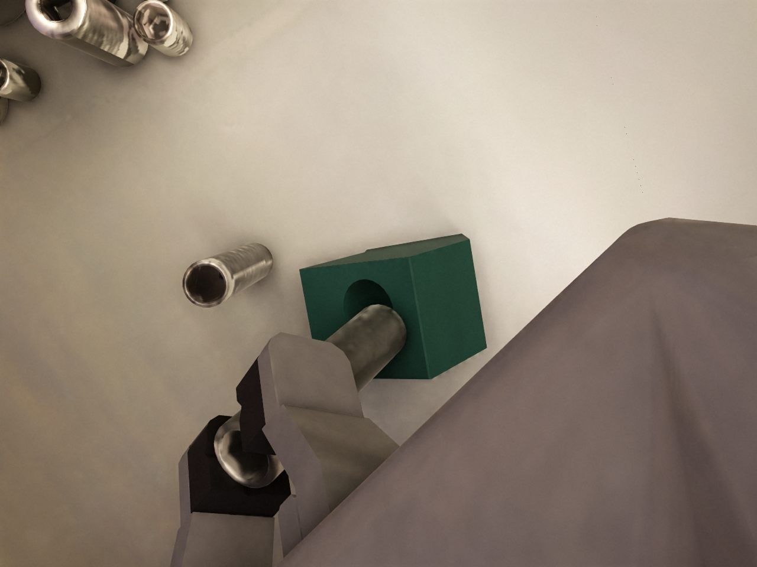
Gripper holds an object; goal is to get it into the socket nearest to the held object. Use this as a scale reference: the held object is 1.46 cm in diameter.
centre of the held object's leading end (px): (382, 329)
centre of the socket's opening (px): (367, 310)
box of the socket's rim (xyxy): [343, 279, 393, 341]
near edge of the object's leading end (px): (404, 320)
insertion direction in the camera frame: [0.58, -0.19, 0.79]
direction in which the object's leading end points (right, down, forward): [0.42, -0.33, 0.84]
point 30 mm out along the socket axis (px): (293, 337)
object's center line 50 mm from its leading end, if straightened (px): (246, 385)
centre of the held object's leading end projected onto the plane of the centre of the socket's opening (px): (388, 326)

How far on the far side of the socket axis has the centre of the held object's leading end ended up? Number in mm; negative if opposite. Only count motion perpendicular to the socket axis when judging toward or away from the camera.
-4.6

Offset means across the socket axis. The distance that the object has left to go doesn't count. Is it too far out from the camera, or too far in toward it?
Too far in toward the camera, 4.6 mm.

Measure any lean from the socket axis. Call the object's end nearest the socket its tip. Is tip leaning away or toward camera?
away

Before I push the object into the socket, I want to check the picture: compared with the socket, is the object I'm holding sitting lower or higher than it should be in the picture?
lower

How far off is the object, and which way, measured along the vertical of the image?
6.1 mm toward the bottom

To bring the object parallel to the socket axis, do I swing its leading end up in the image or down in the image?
down
